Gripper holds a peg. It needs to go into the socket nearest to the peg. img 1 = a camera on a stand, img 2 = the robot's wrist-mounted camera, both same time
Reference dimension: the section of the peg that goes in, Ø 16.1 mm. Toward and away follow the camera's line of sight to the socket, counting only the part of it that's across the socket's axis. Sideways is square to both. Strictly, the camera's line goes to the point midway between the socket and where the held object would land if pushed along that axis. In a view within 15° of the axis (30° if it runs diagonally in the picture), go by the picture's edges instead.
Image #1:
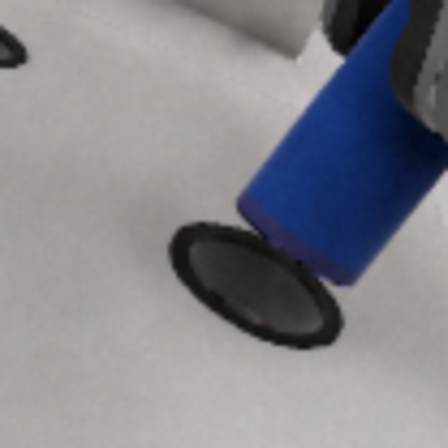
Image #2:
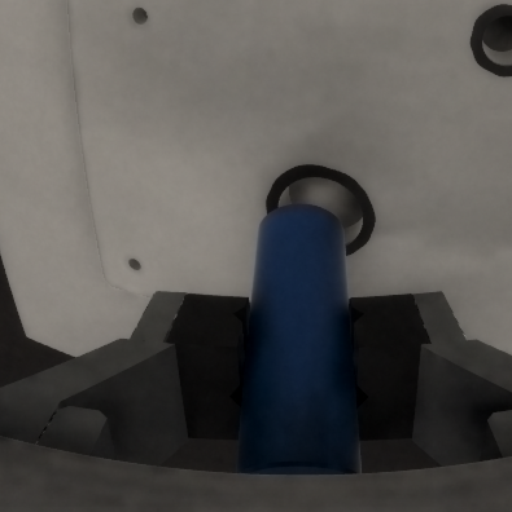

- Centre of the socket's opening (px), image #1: (258, 283)
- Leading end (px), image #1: (292, 246)
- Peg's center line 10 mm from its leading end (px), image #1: (348, 173)
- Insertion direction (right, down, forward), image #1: [-0.54, 0.69, 0.47]
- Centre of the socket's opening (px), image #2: (319, 215)
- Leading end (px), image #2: (301, 233)
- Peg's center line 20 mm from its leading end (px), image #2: (300, 316)
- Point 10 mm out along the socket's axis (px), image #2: (307, 242)
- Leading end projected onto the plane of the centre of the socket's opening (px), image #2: (309, 215)
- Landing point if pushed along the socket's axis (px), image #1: (261, 294)

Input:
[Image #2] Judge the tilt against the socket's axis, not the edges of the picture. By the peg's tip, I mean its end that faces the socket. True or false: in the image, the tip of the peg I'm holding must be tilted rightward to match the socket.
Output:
True

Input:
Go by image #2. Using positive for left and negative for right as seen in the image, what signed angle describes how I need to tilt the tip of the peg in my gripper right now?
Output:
-17°

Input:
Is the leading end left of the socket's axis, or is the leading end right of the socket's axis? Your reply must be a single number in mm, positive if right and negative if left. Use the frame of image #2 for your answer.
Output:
-1.8

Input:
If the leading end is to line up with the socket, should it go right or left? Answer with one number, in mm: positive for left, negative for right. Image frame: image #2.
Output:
-1.8

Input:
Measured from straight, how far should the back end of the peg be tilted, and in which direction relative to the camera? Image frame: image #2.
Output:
5°, toward the camera

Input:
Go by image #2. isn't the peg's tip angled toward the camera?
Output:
yes

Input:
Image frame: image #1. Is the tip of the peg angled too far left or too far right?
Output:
Too far left
